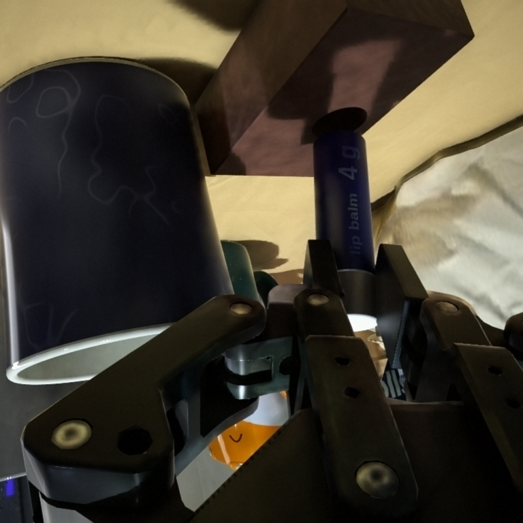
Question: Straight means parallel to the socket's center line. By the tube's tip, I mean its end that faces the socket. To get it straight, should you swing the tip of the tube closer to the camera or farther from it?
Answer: closer
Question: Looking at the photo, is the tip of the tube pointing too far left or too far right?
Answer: It's pointing too far right.
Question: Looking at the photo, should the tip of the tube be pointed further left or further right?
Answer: It should be pointed further left.
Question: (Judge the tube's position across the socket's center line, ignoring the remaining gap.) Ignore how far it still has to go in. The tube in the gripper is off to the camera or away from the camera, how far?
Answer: Away from the camera, 6.1 mm.
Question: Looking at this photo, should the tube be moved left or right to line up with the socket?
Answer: It should be moved right.
